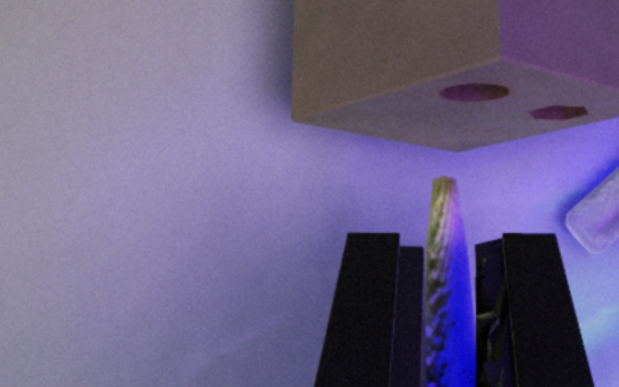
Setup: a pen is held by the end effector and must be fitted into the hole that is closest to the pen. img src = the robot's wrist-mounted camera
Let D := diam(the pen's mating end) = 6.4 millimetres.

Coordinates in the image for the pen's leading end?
x=444, y=175
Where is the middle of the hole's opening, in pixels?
x=474, y=92
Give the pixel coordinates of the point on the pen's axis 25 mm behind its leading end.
x=450, y=373
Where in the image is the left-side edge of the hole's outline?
x=439, y=93
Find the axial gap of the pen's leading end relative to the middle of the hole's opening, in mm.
11.2 mm
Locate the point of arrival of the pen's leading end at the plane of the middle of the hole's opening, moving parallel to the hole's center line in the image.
x=442, y=96
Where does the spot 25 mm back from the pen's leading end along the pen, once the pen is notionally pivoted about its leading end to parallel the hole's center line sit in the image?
x=450, y=373
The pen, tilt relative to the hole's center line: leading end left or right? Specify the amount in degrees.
0 deg
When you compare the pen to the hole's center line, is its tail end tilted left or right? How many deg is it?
0 deg
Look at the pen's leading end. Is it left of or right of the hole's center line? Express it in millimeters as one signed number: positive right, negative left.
-4.6
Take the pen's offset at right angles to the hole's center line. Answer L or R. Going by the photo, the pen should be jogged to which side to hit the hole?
R
